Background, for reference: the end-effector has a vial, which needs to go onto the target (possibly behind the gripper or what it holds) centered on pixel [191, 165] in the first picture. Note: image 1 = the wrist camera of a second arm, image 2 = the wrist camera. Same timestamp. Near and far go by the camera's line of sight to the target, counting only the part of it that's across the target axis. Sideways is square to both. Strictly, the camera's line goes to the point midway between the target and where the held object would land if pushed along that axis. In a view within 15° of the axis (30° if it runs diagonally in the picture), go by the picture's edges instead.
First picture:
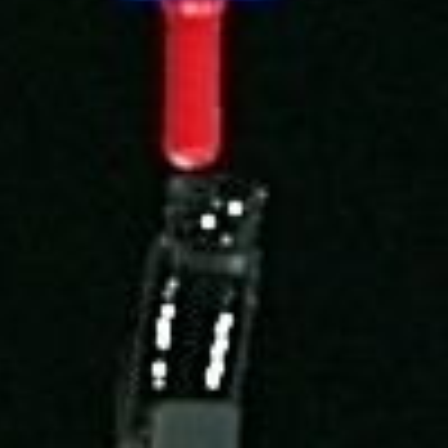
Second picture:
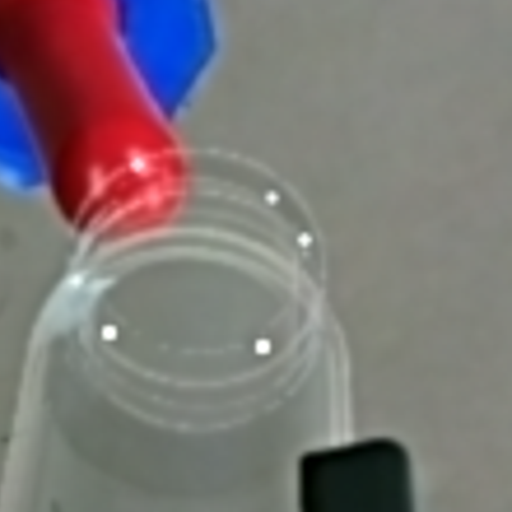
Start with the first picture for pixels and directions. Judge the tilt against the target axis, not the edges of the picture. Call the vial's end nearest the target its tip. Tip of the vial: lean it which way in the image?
Left
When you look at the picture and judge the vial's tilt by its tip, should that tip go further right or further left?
The tip should go further left.
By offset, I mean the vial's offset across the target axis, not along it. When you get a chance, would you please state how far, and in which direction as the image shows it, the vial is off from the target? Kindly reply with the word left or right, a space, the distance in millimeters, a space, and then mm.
right 6.1 mm
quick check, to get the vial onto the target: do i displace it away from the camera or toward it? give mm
away from the camera, 2.2 mm
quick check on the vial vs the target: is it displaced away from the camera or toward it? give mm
toward the camera, 2.2 mm
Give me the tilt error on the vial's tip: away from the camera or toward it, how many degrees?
Toward the camera, 14°
